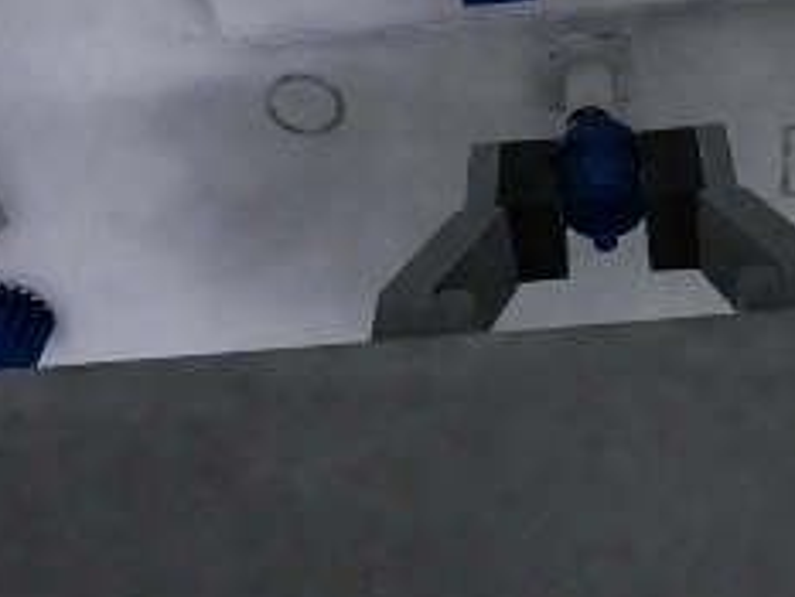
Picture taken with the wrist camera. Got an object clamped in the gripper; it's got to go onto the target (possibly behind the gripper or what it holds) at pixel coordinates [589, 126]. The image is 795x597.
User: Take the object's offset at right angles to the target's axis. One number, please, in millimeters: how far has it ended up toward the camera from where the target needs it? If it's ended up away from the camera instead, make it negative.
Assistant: +4.4 mm

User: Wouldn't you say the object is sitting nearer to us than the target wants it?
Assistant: Yes

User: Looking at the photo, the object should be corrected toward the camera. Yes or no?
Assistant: No

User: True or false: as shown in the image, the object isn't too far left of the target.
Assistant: True

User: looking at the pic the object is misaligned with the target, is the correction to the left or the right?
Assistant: to the left
